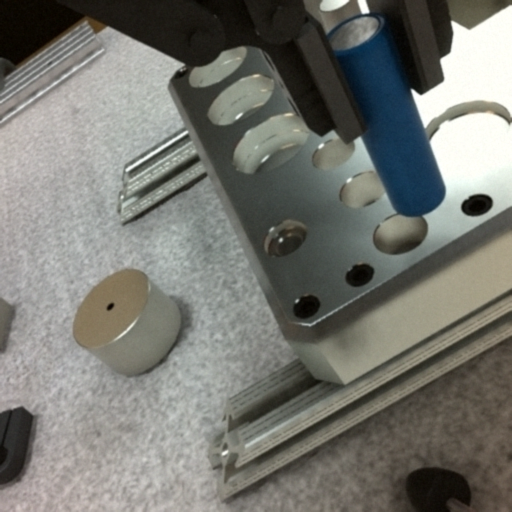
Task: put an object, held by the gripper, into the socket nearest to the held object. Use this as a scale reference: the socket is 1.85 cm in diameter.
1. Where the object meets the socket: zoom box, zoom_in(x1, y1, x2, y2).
zoom_in(212, 0, 512, 300)
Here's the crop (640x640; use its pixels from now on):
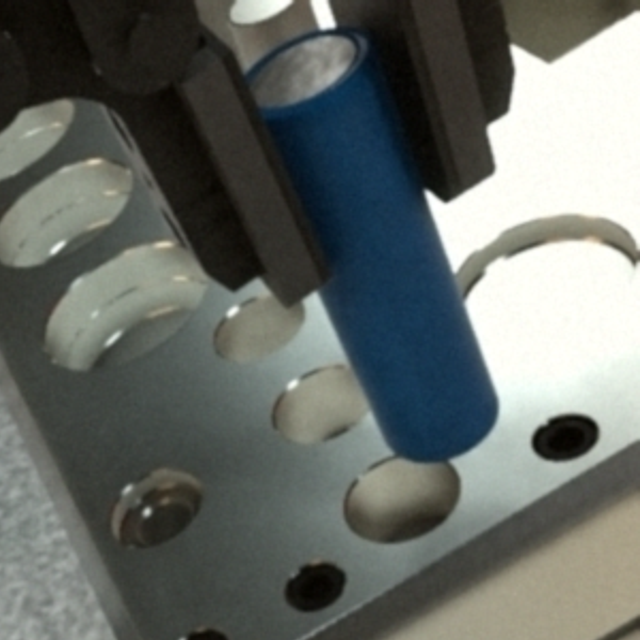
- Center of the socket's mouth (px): [401, 497]
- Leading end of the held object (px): [441, 421]
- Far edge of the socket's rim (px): [386, 459]
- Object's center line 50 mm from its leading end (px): [336, 160]
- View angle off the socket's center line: 44 degrees
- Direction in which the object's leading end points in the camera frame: [0.45, 0.61, 0.65]
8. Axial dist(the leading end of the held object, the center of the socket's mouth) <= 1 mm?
No
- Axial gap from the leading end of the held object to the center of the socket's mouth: 11.6 mm
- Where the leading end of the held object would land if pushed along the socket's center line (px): [460, 470]
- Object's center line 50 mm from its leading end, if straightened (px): [341, 159]
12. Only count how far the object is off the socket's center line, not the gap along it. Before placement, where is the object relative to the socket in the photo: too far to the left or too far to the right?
It's too far to the right.
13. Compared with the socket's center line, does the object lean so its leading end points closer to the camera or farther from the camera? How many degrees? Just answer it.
0 degrees
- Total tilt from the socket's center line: 1 degree
